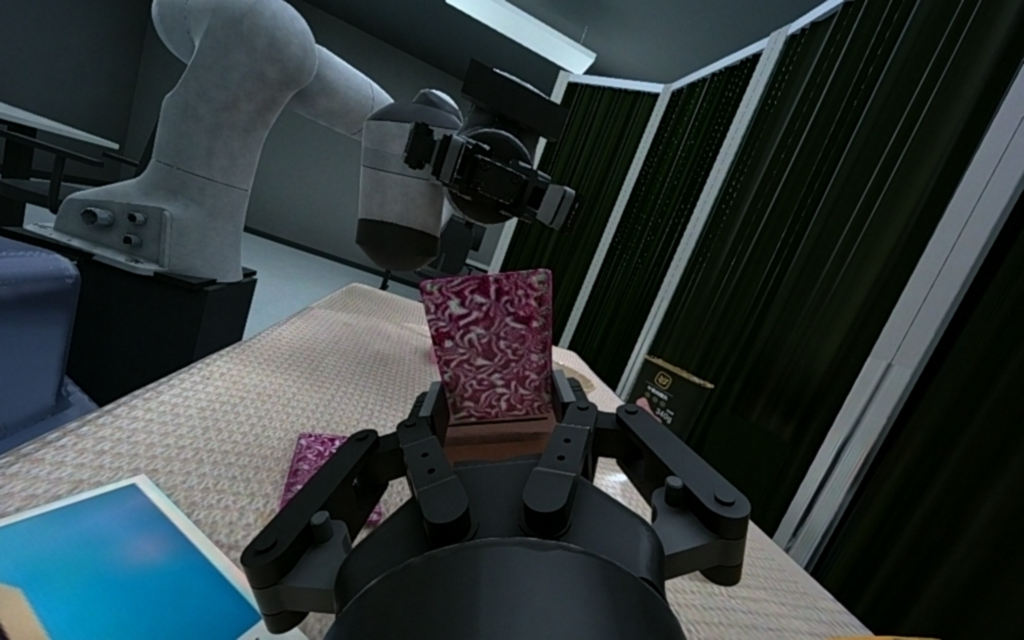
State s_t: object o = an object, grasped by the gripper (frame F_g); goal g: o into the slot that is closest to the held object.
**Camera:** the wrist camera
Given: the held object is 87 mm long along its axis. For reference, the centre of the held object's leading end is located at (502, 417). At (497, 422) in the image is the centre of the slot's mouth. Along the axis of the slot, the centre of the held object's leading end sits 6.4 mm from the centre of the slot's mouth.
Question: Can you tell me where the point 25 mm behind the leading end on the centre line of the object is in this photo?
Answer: (498, 383)
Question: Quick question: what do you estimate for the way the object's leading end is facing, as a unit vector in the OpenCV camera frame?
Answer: [0.07, 0.84, 0.53]
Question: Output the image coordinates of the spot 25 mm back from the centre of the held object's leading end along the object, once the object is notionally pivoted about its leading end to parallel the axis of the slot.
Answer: (500, 388)
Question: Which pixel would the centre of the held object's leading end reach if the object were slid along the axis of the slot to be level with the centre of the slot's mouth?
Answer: (502, 424)
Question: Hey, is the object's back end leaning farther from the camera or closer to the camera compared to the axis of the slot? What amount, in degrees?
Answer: 8° farther
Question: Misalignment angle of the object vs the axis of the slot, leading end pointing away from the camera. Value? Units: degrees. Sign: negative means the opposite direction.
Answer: -8
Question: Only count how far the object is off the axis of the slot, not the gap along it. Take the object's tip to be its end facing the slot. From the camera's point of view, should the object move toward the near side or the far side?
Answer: Toward the far side.
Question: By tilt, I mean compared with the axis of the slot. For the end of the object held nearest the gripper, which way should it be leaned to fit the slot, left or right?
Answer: right
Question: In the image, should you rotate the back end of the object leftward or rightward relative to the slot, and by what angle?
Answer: Rightward, 2°
